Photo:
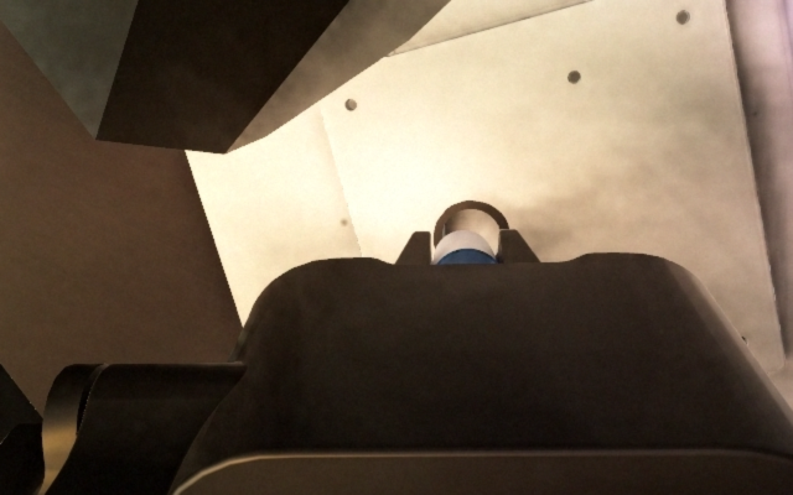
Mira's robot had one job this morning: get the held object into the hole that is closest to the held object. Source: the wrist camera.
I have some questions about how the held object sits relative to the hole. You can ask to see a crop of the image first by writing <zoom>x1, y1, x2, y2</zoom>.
<zoom>390, 180, 540, 330</zoom>
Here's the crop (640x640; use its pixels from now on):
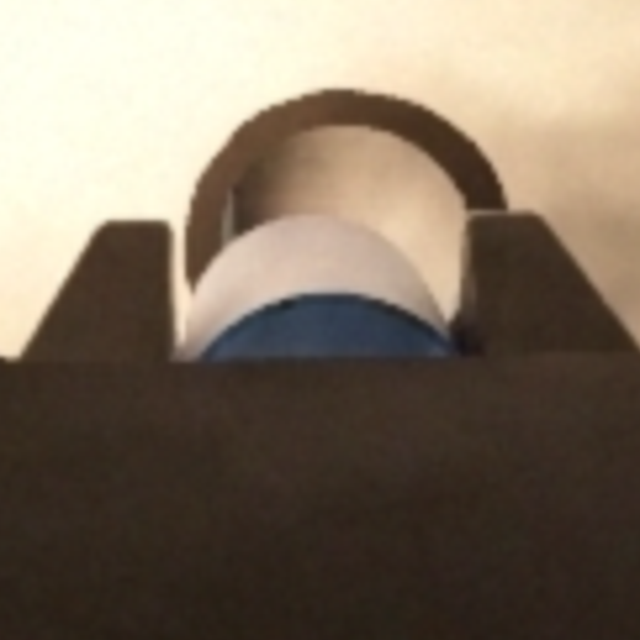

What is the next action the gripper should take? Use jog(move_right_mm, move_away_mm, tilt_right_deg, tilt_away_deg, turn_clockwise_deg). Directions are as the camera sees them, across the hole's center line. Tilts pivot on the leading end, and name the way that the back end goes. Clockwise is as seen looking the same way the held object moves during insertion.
jog(0.0, -1.9, -3, 12, 0)
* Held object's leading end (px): (312, 341)
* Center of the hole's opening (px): (346, 249)
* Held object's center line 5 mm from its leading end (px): (313, 350)
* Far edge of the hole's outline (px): (304, 363)
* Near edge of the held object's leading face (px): (354, 221)
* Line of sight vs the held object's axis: 7°
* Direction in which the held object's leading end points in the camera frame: [0.06, -0.10, 0.99]
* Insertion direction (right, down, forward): [0.18, -0.27, 0.94]
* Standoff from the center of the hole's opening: 16 mm
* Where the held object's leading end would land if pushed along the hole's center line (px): (336, 274)
